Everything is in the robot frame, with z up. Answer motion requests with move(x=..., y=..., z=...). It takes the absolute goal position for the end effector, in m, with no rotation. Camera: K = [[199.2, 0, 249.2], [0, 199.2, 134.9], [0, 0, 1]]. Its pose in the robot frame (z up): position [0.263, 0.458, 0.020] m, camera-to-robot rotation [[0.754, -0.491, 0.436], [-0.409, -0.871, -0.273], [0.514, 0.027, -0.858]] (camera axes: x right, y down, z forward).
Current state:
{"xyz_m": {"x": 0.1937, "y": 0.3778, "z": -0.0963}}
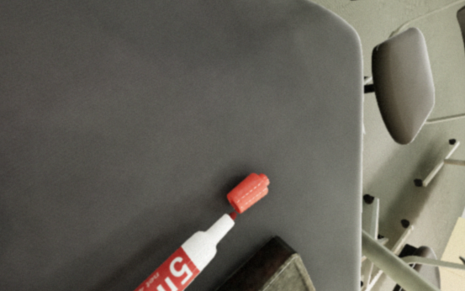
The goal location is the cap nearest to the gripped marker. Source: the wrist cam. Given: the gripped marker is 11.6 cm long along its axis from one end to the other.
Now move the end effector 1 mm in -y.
move(x=0.1937, y=0.3768, z=-0.0963)
